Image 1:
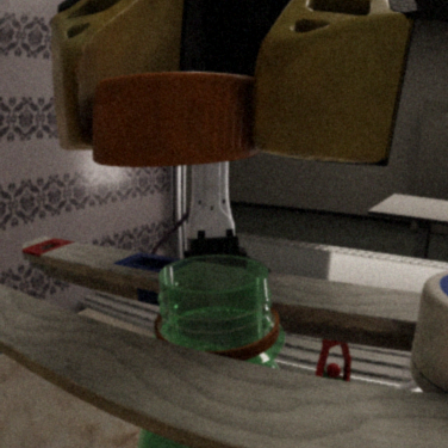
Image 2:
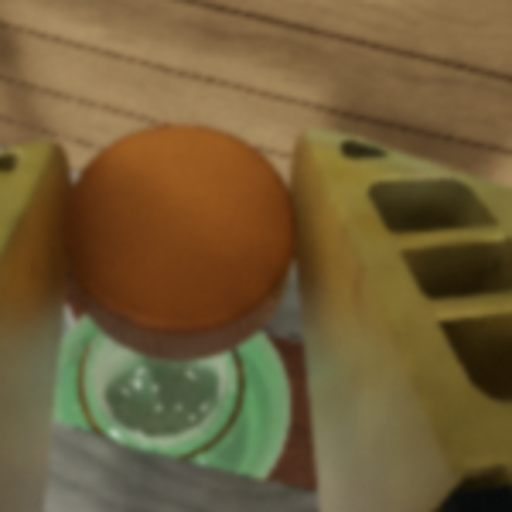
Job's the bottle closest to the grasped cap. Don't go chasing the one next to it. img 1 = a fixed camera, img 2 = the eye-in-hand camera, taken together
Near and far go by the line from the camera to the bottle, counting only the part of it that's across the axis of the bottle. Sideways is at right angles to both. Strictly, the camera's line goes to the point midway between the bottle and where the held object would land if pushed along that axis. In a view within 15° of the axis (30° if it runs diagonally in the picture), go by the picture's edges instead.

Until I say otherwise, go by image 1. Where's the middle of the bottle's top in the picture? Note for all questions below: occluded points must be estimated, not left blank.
(213, 270)
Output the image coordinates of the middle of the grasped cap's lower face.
(176, 151)
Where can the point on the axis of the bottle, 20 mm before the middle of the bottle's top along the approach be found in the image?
(212, 178)
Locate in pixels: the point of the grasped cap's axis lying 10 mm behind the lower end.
(179, 93)
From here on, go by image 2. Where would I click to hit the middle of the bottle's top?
(159, 374)
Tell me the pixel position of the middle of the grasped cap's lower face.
(180, 258)
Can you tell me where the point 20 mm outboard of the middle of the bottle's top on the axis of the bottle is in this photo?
(156, 355)
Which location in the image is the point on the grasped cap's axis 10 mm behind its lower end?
(179, 227)
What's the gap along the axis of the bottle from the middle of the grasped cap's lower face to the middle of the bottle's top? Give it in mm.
26 mm
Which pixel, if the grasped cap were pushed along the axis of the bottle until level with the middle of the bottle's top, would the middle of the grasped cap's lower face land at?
(178, 300)
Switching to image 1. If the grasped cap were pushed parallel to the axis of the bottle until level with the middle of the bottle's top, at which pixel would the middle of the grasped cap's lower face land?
(181, 292)
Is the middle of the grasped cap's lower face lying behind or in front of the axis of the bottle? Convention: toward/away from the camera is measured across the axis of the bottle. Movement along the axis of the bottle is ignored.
In front
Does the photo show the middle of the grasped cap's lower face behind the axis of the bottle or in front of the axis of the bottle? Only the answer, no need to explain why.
In front
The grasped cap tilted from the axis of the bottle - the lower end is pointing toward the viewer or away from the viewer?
Away
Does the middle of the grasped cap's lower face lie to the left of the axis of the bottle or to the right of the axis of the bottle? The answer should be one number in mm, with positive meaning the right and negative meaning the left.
-7
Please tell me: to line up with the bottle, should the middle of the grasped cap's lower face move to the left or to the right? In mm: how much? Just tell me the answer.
Right, 7 mm
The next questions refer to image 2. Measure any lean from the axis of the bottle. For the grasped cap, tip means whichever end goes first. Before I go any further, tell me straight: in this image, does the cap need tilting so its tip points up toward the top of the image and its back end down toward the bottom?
Yes
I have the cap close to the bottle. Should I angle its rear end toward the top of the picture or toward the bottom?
Bottom
